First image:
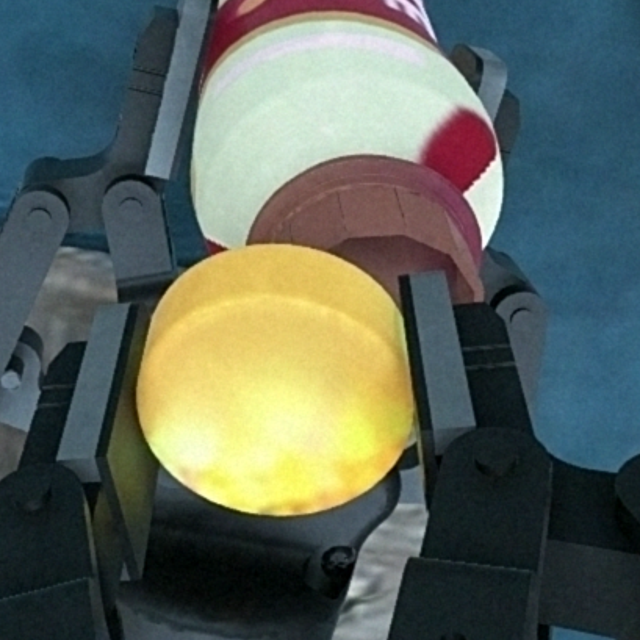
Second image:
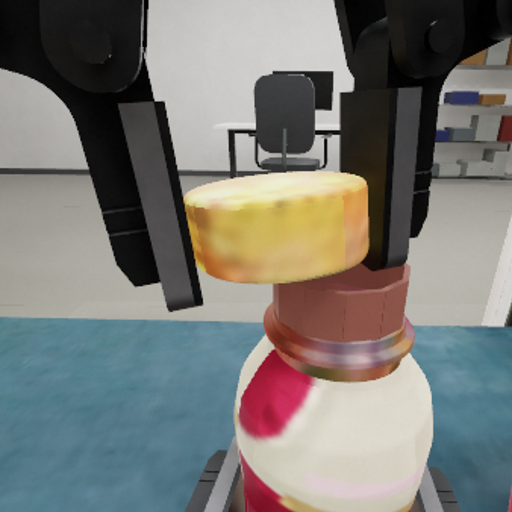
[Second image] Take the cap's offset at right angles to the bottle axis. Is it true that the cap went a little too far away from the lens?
No

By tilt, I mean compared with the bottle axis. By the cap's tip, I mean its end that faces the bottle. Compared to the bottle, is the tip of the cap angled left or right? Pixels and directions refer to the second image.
Right.

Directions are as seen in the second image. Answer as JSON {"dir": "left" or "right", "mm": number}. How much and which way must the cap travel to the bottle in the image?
{"dir": "right", "mm": 13.9}

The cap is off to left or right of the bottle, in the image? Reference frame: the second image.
Left

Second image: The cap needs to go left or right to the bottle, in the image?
Right
